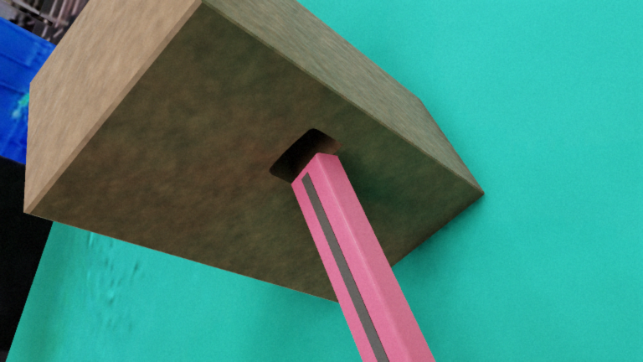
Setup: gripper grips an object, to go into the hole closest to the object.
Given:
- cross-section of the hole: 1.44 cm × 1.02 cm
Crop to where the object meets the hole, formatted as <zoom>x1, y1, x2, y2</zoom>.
<zoom>150, 50, 420, 320</zoom>
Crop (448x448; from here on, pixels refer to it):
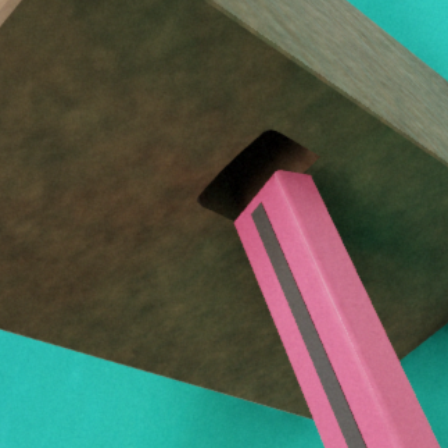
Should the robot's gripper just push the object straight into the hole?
Not yet. Swing the object's tail end 8° towards the camera, pivoting on its leading end. Twist it 14° clockwise, as seen from its tail end. Shift the object 0.0016 m towards the camera. Then guide it straight in.
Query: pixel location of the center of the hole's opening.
(256, 178)
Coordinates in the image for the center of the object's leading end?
(270, 198)
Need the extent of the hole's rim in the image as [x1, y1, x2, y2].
[190, 125, 320, 226]
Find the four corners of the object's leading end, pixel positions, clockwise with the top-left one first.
(273, 168), (310, 175), (266, 226), (230, 222)
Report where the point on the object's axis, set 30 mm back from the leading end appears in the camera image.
(361, 406)
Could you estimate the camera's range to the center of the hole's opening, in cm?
11.9 cm
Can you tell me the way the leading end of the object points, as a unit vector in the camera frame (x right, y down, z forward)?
[-0.34, -0.77, 0.54]
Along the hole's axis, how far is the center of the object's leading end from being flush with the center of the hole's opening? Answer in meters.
0.0027 m
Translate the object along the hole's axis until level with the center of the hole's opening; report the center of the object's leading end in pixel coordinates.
(263, 184)
